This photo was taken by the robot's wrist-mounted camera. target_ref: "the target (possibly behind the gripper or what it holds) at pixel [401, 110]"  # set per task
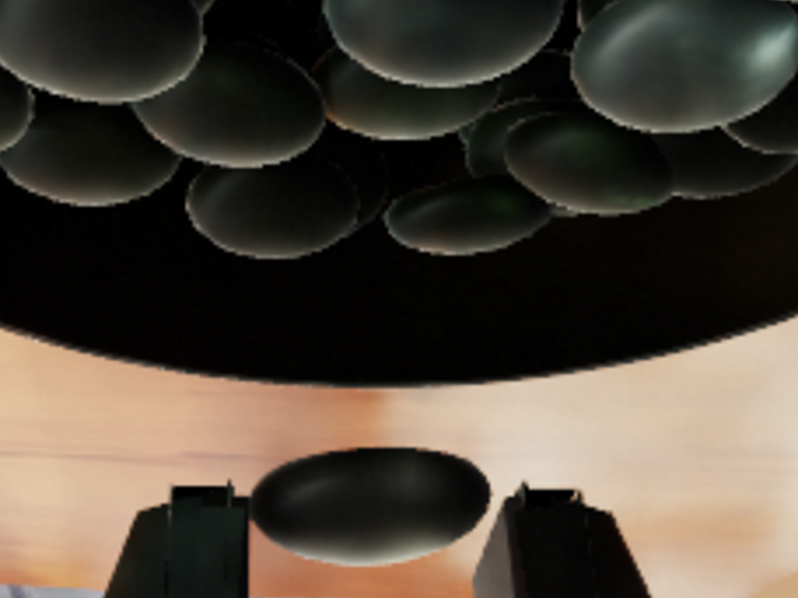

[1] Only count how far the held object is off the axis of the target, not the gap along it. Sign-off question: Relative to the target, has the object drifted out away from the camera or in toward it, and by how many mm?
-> In toward the camera, 2.1 mm
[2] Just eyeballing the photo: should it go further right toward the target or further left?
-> It should go further right.
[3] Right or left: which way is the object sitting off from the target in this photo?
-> left
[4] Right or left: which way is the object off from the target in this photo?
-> It's off to the left.
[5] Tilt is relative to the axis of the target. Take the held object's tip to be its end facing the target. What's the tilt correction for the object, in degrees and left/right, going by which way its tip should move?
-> 4° right
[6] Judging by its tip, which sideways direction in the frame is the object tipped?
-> Left
